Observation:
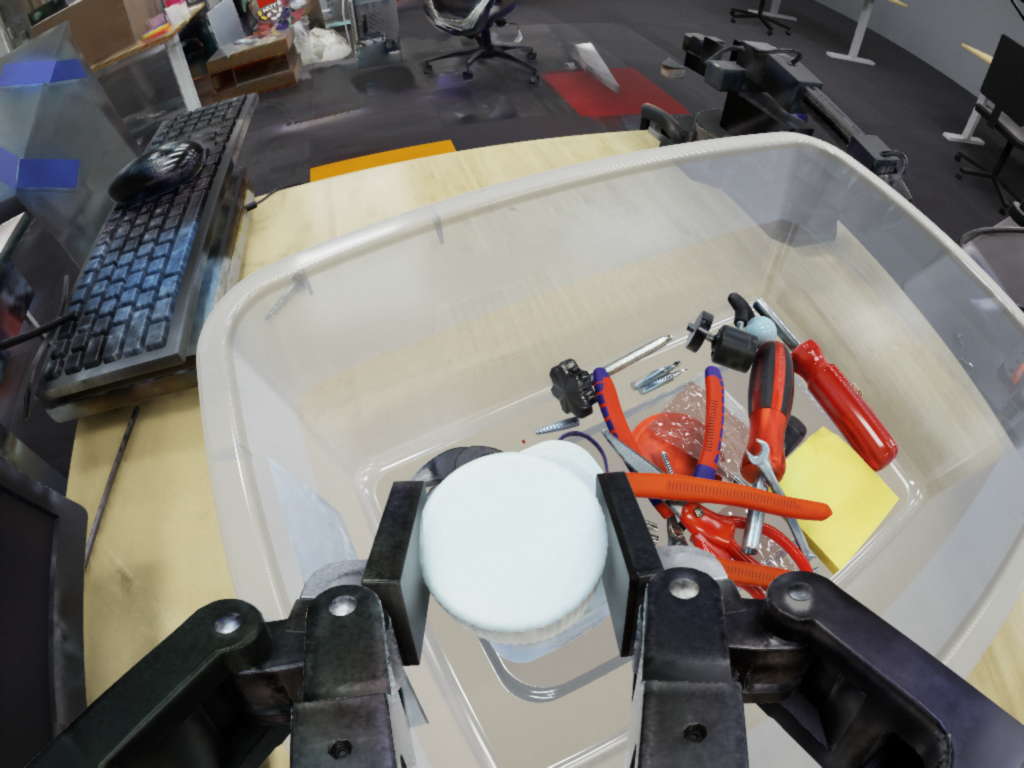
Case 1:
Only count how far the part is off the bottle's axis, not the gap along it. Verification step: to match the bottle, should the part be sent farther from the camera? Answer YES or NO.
YES
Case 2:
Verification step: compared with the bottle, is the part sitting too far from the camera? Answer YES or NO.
NO
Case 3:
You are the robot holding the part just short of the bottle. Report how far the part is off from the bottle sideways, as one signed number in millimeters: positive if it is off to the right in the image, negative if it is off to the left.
-6 mm
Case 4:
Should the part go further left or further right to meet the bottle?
right
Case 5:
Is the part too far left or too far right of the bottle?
left
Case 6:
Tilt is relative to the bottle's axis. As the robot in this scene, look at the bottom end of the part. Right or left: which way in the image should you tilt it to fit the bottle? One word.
left
